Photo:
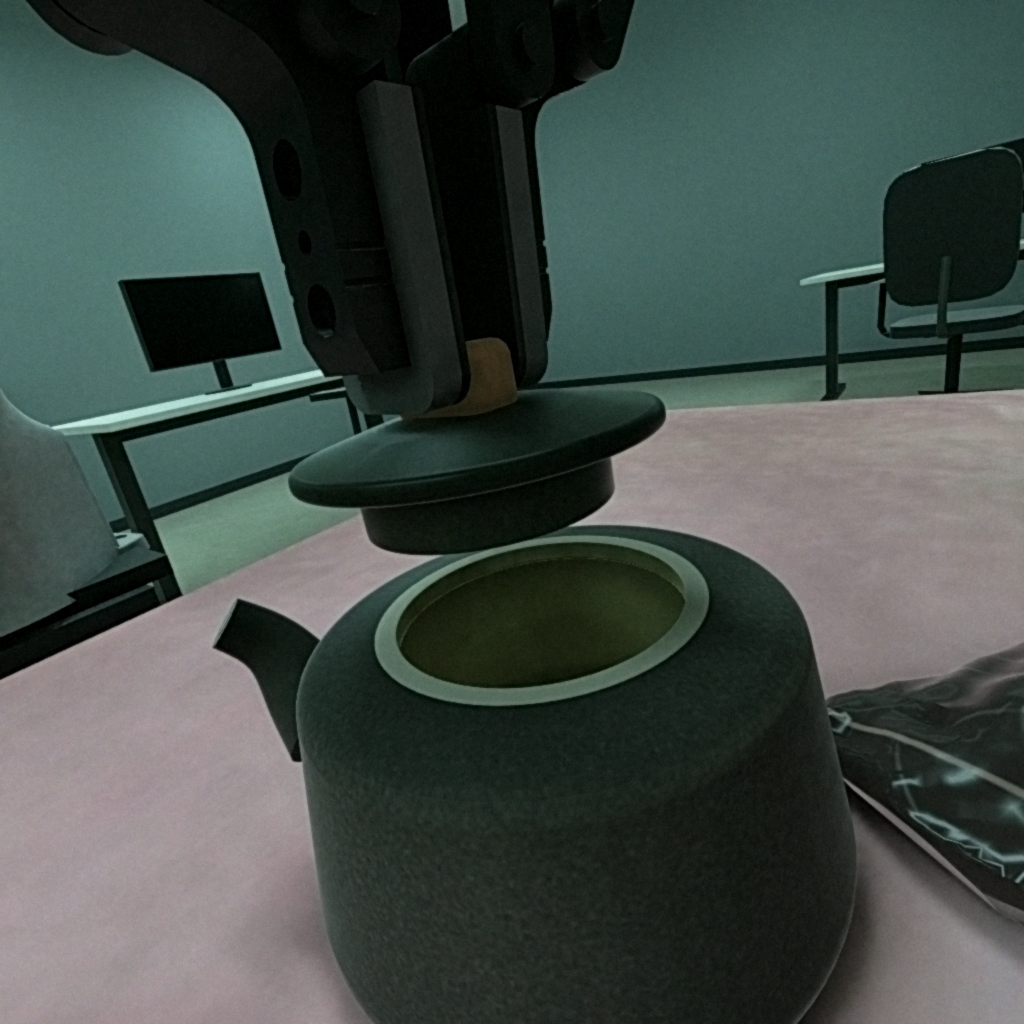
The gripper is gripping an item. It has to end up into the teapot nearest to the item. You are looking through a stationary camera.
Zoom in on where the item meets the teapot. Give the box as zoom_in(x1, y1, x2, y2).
zoom_in(180, 170, 760, 750)
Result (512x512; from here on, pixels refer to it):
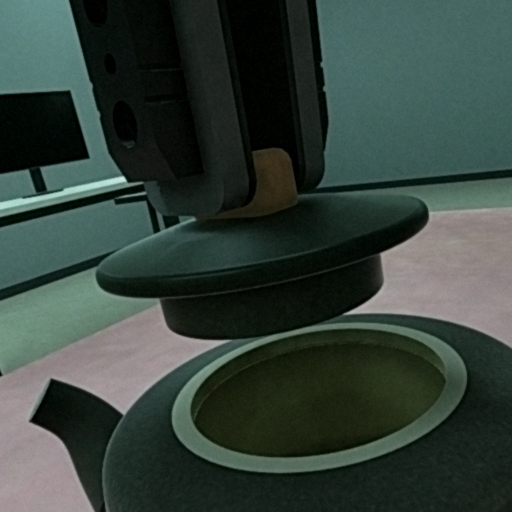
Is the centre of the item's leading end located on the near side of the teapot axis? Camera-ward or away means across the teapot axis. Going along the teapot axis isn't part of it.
no
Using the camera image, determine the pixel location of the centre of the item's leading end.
(274, 296)
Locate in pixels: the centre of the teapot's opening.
(315, 378)
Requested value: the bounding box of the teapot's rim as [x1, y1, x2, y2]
[189, 328, 446, 456]
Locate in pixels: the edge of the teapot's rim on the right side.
(439, 354)
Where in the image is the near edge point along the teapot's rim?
(332, 452)
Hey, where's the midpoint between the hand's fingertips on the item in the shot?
(231, 157)
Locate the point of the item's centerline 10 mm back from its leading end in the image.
(264, 245)
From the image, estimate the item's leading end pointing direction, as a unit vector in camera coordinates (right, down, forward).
[0.18, 0.94, 0.30]
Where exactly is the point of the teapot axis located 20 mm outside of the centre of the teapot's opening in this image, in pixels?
(298, 284)
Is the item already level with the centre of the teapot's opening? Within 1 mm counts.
no
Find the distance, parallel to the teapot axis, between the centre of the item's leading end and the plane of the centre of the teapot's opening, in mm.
18.1 mm
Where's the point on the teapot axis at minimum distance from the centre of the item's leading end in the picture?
(299, 293)
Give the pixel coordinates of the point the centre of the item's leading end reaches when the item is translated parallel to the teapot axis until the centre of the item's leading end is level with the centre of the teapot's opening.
(291, 379)
